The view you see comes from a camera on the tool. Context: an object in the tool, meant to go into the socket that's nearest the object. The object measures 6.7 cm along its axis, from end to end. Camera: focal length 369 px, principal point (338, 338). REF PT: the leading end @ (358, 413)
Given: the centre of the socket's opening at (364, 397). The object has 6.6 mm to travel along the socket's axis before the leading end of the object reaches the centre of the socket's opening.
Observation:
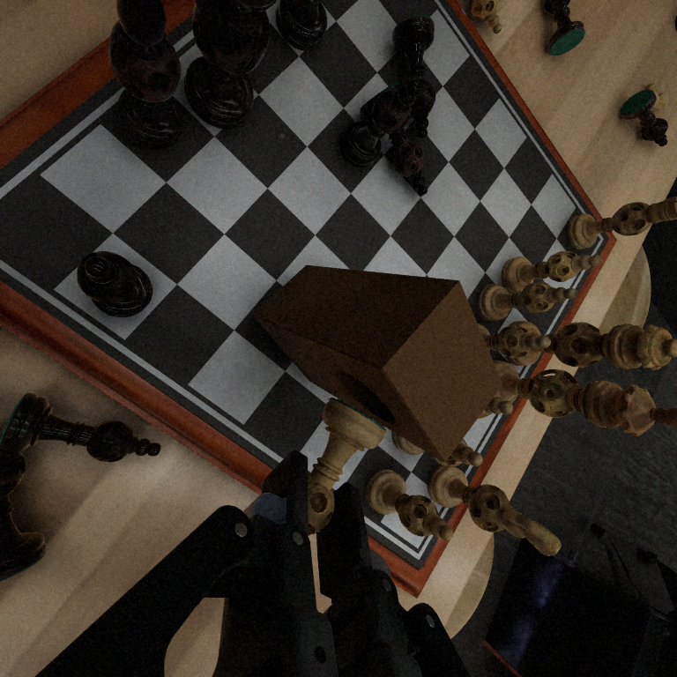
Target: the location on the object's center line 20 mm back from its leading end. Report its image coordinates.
(335, 455)

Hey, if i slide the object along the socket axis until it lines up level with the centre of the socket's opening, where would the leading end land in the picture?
(367, 402)

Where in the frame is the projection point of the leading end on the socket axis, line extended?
(354, 408)

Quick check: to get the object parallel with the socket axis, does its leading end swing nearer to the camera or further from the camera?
Further

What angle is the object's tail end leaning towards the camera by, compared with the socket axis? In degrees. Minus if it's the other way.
-4

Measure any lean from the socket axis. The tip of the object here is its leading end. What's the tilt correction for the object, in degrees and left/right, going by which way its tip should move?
12° right

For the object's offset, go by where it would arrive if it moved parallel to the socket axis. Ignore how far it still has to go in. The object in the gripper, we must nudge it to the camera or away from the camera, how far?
To the camera, 3 mm.

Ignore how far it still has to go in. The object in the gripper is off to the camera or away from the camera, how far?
Away from the camera, 3 mm.

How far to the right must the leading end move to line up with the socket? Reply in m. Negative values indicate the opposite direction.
-0.002

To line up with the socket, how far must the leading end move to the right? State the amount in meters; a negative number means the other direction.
-0.002
